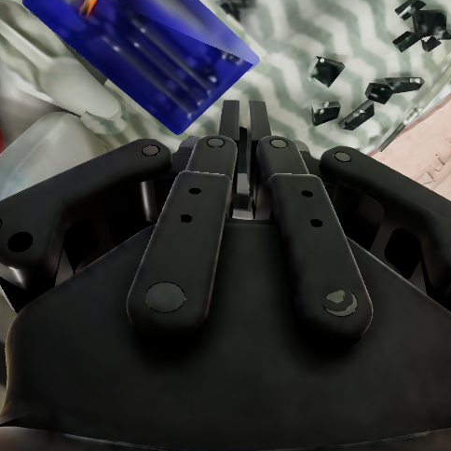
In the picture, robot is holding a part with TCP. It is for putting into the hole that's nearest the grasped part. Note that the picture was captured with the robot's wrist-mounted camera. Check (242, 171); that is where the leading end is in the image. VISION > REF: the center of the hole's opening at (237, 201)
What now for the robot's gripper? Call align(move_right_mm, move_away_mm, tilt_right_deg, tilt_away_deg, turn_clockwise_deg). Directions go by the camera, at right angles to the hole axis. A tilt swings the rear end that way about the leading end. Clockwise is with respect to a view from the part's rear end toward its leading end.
align(-0.3, 0.1, 0, -1, -26)
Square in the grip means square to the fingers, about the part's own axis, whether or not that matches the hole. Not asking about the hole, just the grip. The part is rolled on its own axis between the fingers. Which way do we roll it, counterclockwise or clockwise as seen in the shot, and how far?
Counterclockwise, 27.8°
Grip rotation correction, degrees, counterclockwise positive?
+27.8°
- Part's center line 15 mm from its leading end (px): (245, 143)
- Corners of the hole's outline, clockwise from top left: (225, 192), (250, 195), (250, 209), (224, 207)
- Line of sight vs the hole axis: 45.8 degrees
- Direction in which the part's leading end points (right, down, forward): [-0.09, 0.82, 0.56]
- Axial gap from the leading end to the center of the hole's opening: 19.0 mm
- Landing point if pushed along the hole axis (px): (238, 201)
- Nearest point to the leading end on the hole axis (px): (241, 171)
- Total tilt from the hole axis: 0.7 degrees
